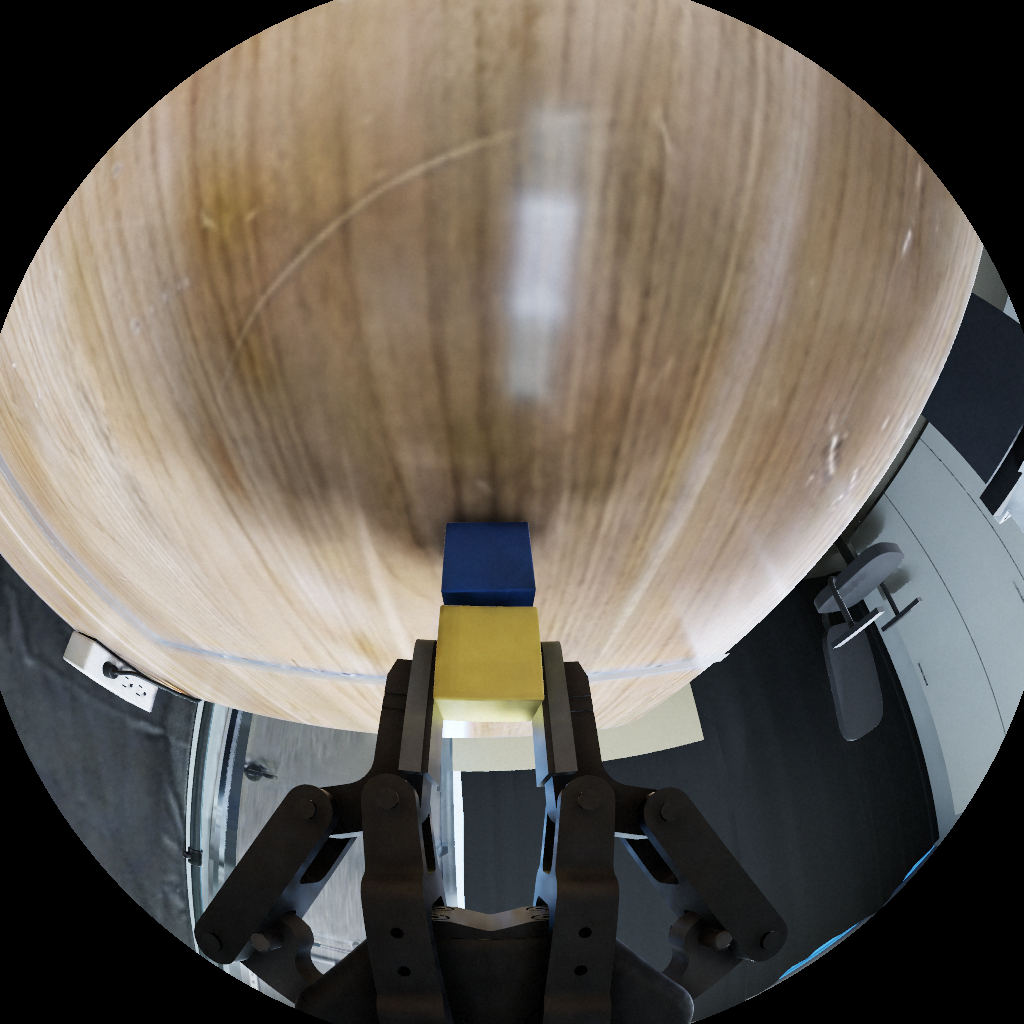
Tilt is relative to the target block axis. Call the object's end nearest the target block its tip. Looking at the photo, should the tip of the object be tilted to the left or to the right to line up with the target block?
To the left.
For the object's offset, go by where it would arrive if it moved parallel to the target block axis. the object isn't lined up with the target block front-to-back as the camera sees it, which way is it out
back, away from the camera
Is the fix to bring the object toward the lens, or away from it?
Toward the lens, 2.6 mm.
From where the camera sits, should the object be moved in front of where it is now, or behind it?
in front
